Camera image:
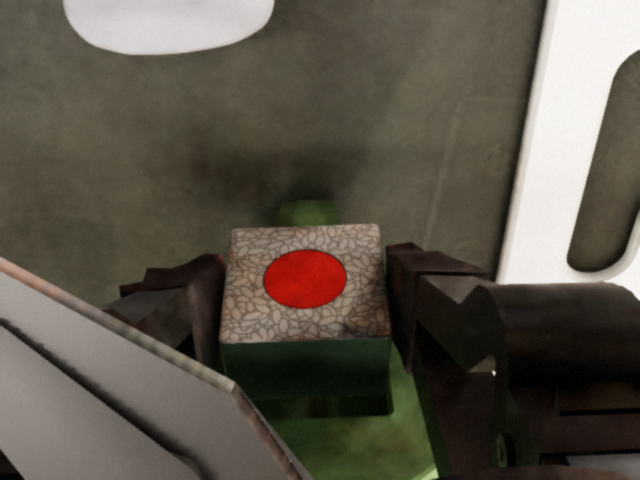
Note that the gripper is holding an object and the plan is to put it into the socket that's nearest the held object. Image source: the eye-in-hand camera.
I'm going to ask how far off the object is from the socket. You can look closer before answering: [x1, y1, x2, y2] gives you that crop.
[200, 140, 510, 450]
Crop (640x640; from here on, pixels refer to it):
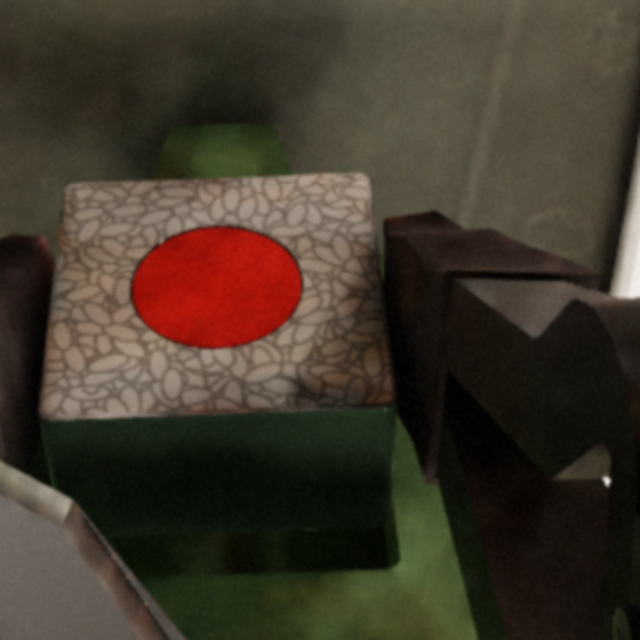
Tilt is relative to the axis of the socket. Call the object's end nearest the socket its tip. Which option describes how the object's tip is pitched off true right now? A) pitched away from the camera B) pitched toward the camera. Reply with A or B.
A
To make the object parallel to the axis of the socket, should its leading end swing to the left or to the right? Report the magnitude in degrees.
left, 0.3 degrees
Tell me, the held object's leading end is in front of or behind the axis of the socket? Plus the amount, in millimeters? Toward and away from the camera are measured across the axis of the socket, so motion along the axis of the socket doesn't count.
behind, 4.3 mm
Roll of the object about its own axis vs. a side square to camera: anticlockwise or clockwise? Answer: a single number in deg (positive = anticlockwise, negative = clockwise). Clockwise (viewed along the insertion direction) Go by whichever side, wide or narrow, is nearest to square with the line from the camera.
-2.4
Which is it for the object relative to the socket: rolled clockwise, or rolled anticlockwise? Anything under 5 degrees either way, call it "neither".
neither
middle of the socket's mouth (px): (225, 445)
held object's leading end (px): (224, 407)
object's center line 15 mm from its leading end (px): (219, 319)
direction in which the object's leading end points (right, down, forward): [0.03, 0.74, 0.67]
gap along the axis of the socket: 2.0 mm
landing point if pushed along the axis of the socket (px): (225, 418)
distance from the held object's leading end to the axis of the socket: 4.3 mm
